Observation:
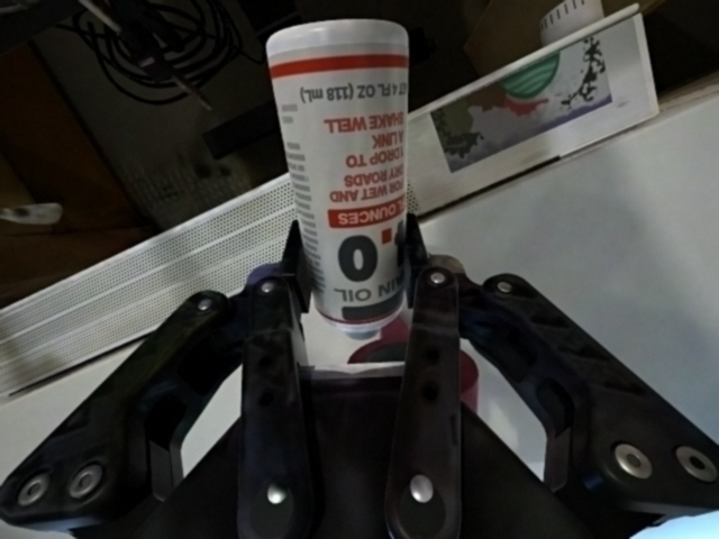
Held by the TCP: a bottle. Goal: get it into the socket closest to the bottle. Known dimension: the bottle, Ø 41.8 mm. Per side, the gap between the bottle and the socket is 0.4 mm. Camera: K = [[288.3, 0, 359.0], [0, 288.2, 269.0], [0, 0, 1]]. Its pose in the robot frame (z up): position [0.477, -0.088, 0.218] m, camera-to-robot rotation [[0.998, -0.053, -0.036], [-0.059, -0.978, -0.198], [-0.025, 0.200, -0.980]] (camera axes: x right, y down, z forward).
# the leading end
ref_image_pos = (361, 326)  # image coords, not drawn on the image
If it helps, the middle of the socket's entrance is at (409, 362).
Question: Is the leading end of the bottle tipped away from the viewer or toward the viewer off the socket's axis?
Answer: Away
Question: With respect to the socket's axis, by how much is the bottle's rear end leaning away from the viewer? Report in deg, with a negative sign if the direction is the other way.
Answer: -20
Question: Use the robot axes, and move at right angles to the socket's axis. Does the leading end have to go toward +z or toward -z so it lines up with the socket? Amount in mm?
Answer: -z, 4.1 mm
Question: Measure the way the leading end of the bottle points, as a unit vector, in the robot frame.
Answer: [0.00, -0.94, -0.34]
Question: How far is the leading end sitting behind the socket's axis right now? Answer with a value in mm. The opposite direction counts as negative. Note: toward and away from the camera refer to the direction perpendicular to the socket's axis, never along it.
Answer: -5.2
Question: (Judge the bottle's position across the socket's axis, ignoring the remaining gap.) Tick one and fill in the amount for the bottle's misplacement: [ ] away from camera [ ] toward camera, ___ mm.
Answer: Toward camera, 5.2 mm
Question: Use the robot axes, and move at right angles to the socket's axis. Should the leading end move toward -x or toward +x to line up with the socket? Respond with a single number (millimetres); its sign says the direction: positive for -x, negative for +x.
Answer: -23.8
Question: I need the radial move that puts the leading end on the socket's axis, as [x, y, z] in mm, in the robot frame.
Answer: [23.8, 0.0, -4.1]
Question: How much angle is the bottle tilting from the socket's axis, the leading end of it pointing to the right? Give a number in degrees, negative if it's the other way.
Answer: -1
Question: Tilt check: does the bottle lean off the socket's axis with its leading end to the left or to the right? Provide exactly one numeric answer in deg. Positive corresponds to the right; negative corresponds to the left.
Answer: -1
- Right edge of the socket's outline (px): (451, 361)
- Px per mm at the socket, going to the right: 1.9
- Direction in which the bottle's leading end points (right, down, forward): [0.07, 0.85, 0.52]
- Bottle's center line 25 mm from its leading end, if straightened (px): (358, 277)
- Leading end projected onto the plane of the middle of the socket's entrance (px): (364, 368)
